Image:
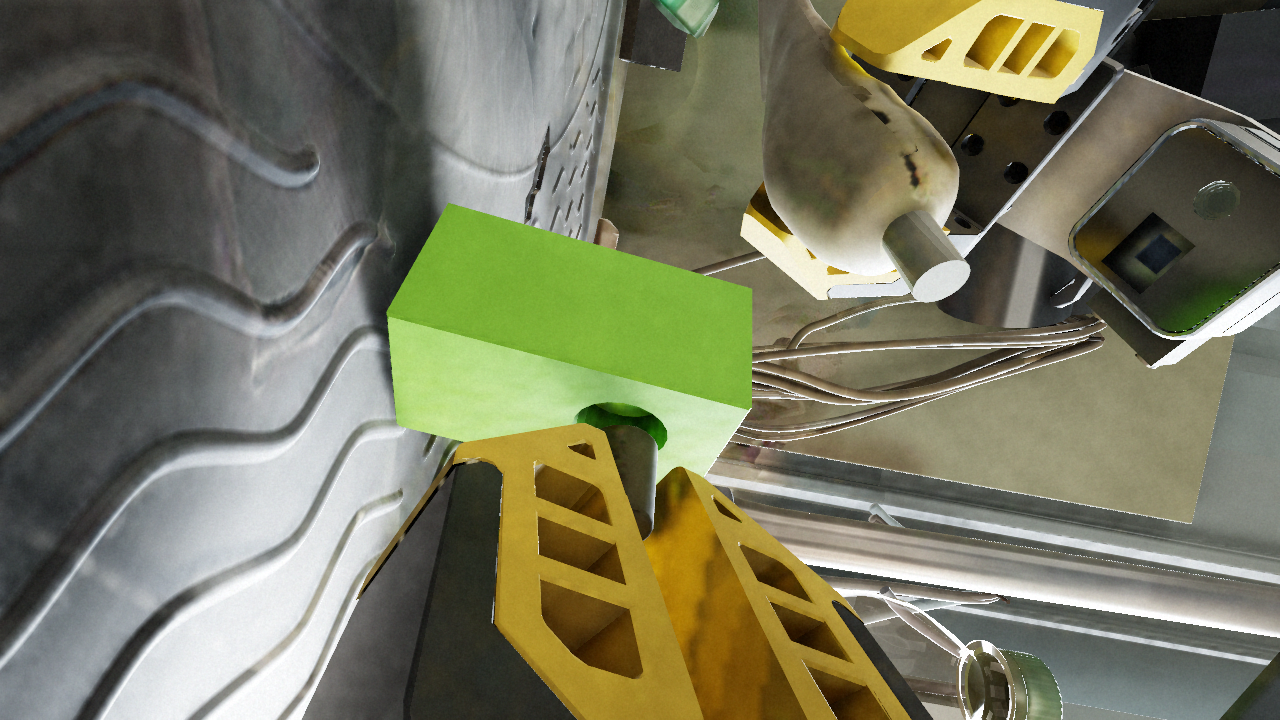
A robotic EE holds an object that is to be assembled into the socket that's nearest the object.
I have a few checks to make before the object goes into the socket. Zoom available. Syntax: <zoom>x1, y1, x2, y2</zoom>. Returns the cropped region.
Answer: <zoom>510, 340, 720, 550</zoom>
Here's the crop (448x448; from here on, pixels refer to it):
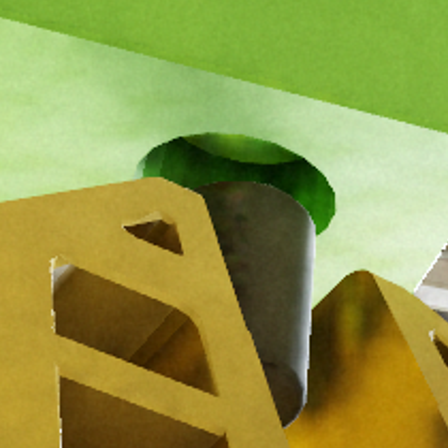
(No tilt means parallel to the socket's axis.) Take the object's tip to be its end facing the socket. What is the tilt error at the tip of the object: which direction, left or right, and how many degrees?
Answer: Left, 4°
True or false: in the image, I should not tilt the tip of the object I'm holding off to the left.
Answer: True
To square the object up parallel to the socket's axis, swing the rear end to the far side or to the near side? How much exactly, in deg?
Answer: far side, 9°
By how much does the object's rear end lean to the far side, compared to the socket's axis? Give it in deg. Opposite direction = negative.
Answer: -9
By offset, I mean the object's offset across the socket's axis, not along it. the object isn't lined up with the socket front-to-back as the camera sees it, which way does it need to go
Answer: back, away from the camera
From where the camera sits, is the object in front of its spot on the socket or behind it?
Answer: in front
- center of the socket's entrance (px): [234, 196]
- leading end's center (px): [238, 230]
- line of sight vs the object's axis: 49°
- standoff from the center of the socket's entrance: 4 mm
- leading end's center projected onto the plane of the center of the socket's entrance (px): [245, 194]
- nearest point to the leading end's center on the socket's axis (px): [227, 232]
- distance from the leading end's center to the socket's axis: 1 mm
